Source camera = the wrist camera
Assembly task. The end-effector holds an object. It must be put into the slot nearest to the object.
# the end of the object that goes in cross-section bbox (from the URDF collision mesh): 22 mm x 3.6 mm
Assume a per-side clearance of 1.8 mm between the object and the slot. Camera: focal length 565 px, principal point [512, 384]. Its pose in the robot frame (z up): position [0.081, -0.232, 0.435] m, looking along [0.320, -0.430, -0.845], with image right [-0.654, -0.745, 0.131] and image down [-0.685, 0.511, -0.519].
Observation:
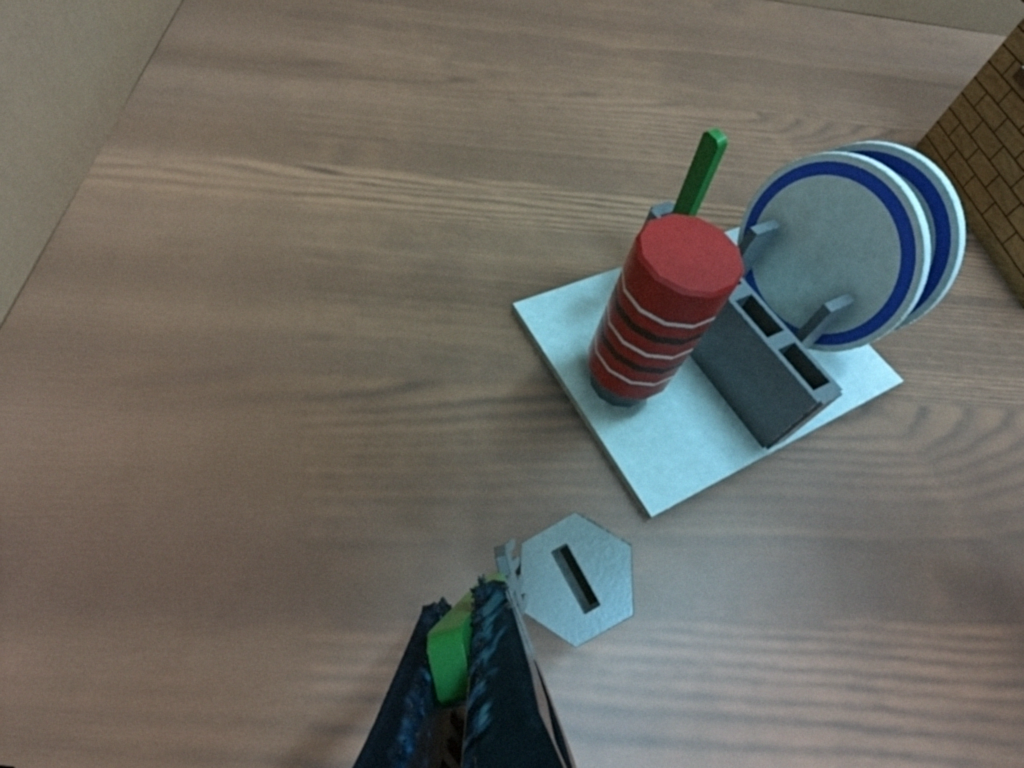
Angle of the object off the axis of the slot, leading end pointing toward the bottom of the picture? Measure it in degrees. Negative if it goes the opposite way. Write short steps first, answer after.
Leading end at [517, 568]
50 mm back along its center line: [499, 594]
If it were straight, that would be at [480, 580]
The difference has a component of 14.3 px toward the bottom of the picture
At about 3.94 px/mm, that's 14.3 / 3.94 = 3.6 mm
Its back end leans asin(3.6 / 50) = 4° that way, so its leading end points toward the top of the picture
Answer: -4
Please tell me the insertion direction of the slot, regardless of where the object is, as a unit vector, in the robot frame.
[0.00, -0.43, -0.90]
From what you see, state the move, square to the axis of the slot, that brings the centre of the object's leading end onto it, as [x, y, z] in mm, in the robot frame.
[-15.7, -9.7, 4.7]
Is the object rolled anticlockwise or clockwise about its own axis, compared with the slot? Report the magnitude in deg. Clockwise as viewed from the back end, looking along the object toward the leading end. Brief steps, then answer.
Across its leading end, its midline runs from [509, 539] to [524, 597]
Matched to the slot, that would run from [503, 542] to [531, 594]
So it's rolled about 15° clockwise
Answer: clockwise, 15 degrees
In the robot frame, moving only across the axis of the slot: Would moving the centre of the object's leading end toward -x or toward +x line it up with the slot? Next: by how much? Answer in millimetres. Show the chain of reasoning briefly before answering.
Move to the right ≈ 18.5 mm, along [-0.67, -0.67, 0.32]
Move toward the bottom of the picture ≈ 4.5 mm, along [-0.74, 0.60, -0.29]
x: 18.5 × -0.67 + 4.5 × -0.74 = -15.7 mm
Answer: -x, 15.7 mm
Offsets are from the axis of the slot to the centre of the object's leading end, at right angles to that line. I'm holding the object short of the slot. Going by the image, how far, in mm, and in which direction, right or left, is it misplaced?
18.5 mm, left
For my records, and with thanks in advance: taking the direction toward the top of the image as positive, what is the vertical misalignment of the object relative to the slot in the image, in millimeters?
+4.5 mm
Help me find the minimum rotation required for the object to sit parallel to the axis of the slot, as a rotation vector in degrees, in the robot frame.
[-2, 6, -3]
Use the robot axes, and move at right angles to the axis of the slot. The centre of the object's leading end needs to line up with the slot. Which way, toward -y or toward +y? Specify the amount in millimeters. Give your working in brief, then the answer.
Move to the right ≈ 18.5 mm, along [-0.67, -0.67, 0.32]
Move toward the bottom of the picture ≈ 4.5 mm, along [-0.74, 0.60, -0.29]
y: 18.5 × -0.67 + 4.5 × 0.6 = -9.7 mm
Answer: -y, 9.7 mm
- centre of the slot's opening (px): [575, 578]
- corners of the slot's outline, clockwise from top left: [550, 551], [566, 542], [601, 605], [584, 614]
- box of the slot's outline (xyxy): [550, 542, 601, 614]
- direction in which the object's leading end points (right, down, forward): [0.10, 0.18, 0.98]
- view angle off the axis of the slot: 7 degrees
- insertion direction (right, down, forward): [0.21, 0.25, 0.95]
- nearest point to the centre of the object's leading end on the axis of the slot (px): [569, 582]
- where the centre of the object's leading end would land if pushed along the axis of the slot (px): [527, 565]
